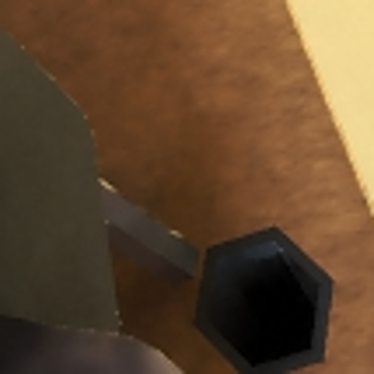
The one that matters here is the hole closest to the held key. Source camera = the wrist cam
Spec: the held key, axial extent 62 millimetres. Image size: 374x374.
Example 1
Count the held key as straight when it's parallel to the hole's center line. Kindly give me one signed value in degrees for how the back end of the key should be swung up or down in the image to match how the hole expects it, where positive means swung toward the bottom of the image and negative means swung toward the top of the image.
-2°
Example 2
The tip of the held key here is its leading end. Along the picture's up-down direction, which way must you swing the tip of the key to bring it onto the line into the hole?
Downward
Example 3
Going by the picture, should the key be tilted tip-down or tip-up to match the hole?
tip-down
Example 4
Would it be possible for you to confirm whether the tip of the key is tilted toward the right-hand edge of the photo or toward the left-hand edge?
It is tilted toward the right-hand edge.
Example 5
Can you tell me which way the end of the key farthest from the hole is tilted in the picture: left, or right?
Left
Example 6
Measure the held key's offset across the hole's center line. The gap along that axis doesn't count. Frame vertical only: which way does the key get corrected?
Toward the bottom
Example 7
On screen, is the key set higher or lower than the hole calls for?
higher
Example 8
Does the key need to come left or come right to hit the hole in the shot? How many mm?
Right, 6.5 mm
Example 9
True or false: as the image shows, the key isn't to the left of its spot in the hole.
False
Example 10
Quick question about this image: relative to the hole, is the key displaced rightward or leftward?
It's displaced leftward.
